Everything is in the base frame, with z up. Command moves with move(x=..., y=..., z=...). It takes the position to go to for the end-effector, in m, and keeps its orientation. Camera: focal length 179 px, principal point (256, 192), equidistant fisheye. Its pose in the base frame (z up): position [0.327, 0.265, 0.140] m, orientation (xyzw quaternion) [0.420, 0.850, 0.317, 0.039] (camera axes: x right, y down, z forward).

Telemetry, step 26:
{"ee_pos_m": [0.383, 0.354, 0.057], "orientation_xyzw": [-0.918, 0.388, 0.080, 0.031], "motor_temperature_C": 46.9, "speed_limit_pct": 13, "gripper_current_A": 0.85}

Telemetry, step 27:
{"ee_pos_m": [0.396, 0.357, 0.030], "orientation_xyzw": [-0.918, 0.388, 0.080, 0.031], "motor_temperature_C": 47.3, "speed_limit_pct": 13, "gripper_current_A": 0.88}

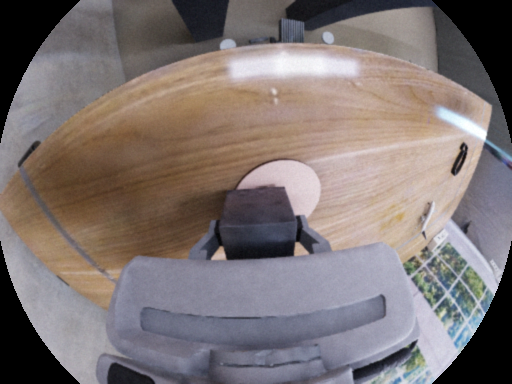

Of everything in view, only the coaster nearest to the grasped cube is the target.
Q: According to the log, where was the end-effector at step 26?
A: [0.383, 0.354, 0.057]
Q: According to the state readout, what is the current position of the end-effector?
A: [0.396, 0.357, 0.030]
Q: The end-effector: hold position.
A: move(x=0.396, y=0.357, z=0.030)
